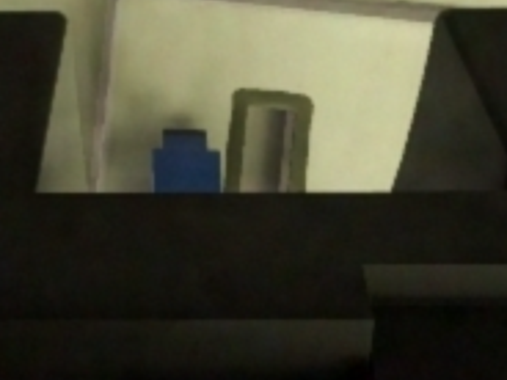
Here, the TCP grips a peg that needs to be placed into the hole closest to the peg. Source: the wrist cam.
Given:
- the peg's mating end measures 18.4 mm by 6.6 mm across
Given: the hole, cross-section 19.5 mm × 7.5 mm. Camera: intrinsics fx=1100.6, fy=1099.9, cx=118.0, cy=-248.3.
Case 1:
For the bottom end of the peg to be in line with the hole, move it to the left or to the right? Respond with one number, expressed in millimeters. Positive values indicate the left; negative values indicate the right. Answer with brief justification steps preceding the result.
Leading end at (183, 188), hole at (265, 171)
Gap along the axis ≈ 1.2 mm
Pushed straight in, it lands at (183, 185)
Its miss has a component of 83.8 px to the left
Scale that way ≈ 6.6 px/mm
Offset = 83.8 / 6.6 = 12.7 mm
Answer: -12.7
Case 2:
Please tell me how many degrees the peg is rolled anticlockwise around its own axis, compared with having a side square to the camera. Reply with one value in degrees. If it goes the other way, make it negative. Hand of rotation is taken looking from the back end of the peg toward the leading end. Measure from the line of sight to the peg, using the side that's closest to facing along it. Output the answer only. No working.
-4
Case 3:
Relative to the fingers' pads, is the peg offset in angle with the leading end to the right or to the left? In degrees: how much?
Hard to tell from this view: probably between 16° left and 73° right. A closer look or another angle would help.
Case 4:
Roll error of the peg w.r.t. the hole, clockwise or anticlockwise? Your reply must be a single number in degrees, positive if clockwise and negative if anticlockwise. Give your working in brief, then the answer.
Across its leading end, its midline runs from (161, 187) to (205, 188)
Matched to the hole, that would run from (161, 185) to (204, 190)
So it's rolled about 5° anticlockwise
Answer: -5
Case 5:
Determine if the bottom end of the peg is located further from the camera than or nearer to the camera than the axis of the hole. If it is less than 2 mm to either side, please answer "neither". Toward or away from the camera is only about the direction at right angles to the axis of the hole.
neither
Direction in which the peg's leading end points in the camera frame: [0.03, -0.09, 1.00]
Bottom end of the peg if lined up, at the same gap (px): (266, 174)
